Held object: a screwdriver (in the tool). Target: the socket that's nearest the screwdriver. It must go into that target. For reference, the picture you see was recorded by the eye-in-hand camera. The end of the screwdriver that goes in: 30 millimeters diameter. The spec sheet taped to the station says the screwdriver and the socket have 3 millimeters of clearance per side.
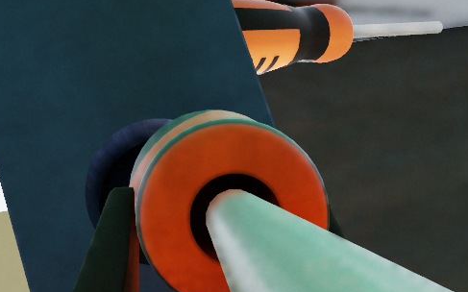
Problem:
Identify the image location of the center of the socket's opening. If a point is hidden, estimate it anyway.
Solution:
(158, 190)
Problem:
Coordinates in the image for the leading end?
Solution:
(205, 185)
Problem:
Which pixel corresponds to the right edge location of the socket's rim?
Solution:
(233, 190)
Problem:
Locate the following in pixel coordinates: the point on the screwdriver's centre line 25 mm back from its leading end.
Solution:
(208, 188)
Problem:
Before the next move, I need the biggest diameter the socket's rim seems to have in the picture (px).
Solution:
148 px
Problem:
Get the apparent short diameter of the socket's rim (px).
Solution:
146 px
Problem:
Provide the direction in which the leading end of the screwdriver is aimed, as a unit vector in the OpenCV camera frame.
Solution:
[0.07, 0.03, 1.00]
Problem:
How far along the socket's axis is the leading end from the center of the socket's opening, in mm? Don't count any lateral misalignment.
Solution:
Can't tell exactly from nearly end-on: roughly 0 to 5 mm. A side view would help.
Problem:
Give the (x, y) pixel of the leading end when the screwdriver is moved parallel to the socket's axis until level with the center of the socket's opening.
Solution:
(205, 186)
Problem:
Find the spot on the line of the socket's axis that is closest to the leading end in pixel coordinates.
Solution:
(157, 189)
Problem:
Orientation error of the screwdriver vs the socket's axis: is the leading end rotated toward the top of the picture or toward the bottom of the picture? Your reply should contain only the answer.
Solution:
Up
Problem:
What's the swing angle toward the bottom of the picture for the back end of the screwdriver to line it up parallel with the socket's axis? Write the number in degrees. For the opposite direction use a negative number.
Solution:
-9
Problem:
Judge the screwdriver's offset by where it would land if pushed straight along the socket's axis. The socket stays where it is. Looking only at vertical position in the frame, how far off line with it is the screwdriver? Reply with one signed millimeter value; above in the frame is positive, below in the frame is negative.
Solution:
+0.9 mm
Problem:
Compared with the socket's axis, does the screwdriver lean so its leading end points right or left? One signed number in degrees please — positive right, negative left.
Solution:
-1
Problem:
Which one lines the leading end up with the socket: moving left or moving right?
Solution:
Left
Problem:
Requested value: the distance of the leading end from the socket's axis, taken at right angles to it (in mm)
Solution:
11.4 mm
